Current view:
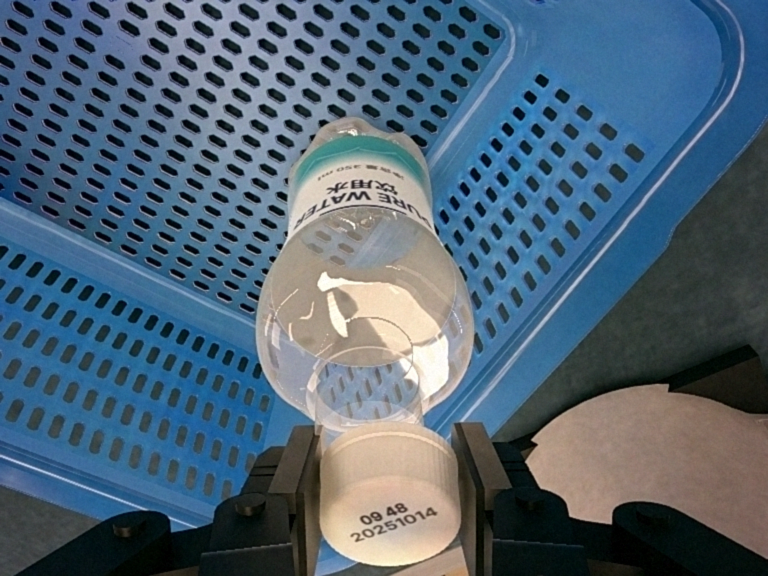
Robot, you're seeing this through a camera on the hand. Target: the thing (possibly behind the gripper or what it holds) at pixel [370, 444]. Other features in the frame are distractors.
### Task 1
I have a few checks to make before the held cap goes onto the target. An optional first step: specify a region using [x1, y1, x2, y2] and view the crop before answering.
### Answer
[250, 280, 530, 560]
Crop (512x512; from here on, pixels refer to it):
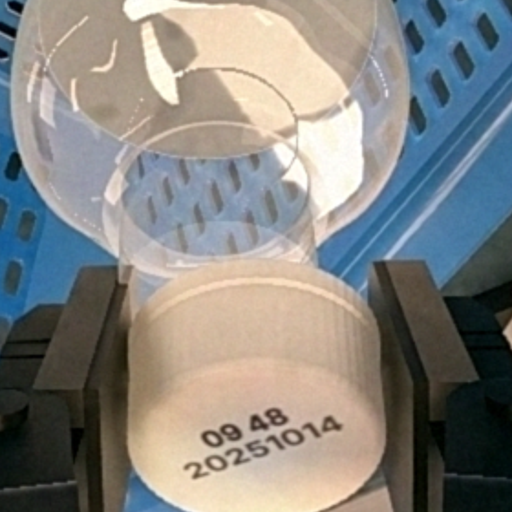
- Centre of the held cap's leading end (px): (253, 345)
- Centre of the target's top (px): (219, 300)
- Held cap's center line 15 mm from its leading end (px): (257, 453)
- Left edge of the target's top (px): (115, 307)
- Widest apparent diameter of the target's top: 206 px
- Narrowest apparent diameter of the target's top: 153 px
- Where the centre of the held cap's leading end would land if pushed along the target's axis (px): (252, 329)
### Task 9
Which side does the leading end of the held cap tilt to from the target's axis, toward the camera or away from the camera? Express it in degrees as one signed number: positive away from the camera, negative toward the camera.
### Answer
-5
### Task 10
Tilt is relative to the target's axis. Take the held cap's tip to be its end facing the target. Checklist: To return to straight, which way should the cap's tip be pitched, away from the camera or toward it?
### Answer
The tip should be pitched 5° away from the camera.
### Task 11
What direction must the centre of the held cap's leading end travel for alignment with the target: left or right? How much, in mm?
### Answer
Left, 3.8 mm
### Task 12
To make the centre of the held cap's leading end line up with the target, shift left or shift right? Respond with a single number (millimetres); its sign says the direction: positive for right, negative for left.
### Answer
-3.8
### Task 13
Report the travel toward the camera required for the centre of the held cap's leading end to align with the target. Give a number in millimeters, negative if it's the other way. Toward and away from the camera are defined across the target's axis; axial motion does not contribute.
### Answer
+5.1
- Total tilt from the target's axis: 5°
